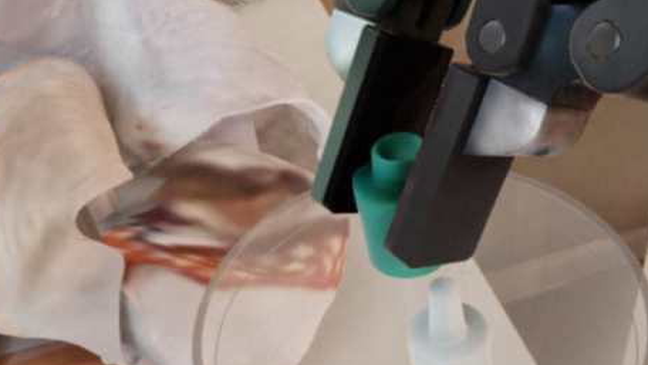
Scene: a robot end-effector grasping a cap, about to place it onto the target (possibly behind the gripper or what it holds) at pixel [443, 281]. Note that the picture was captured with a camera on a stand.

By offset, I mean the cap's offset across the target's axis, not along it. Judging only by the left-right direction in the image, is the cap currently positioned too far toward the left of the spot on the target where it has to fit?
Yes

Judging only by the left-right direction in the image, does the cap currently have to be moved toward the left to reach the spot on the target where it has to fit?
No

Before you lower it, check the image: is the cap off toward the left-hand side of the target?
Yes

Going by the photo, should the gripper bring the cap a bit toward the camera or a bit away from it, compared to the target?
A bit toward the camera, 7 mm.

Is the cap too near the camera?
No

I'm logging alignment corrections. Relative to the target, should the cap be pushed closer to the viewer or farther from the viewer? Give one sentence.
It should be pushed closer to the viewer.
